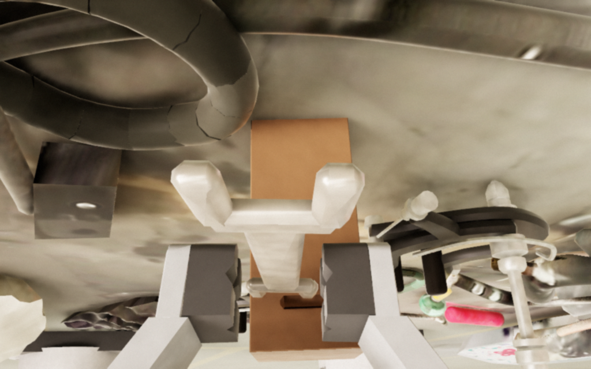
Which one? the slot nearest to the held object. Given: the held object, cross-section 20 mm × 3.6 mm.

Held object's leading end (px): (282, 292)
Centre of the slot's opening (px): (310, 301)
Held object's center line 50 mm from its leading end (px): (278, 263)
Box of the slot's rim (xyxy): [280, 293, 341, 309]
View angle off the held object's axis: 7°
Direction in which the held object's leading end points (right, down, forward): [-0.01, 0.34, 0.94]
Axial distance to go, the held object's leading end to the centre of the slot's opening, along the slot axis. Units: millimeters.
Unclear when looking along the axis: about 4 to 21 mm. A look from the side would help.
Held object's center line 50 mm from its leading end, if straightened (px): (277, 241)
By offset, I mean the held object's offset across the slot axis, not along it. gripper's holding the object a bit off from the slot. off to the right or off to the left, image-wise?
to the left
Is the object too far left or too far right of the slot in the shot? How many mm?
Left, 9.2 mm
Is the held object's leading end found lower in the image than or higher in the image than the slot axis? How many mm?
Lower, 0.7 mm
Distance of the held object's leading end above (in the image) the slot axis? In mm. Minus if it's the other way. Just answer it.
-0.7
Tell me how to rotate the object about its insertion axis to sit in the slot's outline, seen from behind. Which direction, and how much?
Counterclockwise, 3 degrees
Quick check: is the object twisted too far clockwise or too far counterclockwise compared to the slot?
clockwise
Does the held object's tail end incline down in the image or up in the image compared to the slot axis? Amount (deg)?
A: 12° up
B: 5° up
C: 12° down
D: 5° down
D
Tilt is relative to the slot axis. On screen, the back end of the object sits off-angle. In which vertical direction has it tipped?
Down
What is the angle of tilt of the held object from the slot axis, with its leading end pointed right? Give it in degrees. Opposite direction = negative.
0
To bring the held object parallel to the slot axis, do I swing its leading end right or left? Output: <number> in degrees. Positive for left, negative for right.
0
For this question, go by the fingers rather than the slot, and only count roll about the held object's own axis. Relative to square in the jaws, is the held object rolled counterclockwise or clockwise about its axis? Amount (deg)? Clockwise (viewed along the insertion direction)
Clockwise, 1°
